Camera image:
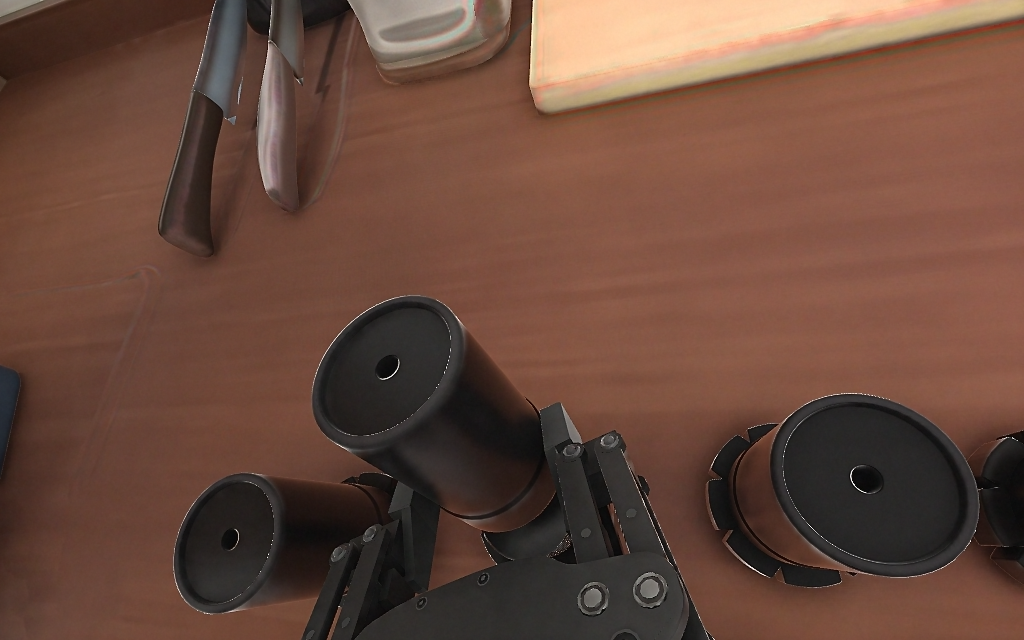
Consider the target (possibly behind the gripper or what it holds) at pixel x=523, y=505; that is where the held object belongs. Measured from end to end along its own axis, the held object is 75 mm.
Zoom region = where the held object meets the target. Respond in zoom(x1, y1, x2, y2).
zoom(330, 300, 640, 610)
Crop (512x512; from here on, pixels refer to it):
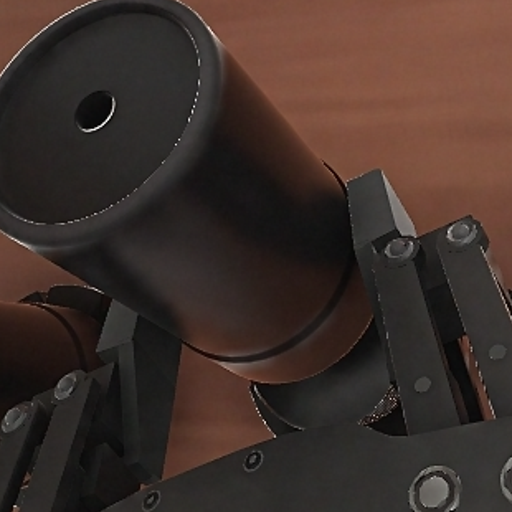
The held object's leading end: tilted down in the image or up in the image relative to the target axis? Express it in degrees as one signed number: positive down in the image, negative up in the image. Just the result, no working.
+9
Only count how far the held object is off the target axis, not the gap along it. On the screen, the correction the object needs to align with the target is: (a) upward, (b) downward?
(b) downward
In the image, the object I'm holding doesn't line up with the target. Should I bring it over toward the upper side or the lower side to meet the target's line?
lower
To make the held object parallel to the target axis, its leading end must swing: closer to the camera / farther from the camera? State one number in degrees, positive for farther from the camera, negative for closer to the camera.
+8
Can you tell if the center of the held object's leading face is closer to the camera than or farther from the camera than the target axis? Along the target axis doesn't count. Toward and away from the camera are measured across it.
farther
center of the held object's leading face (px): [285, 274]
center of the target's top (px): [319, 340]
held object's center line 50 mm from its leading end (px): [172, 177]
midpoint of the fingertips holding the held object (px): [262, 257]
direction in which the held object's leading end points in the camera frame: [0.36, 0.55, 0.75]
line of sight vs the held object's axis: 29 degrees
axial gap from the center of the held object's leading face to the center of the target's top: 0.0107 m
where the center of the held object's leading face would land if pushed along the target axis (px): [300, 280]
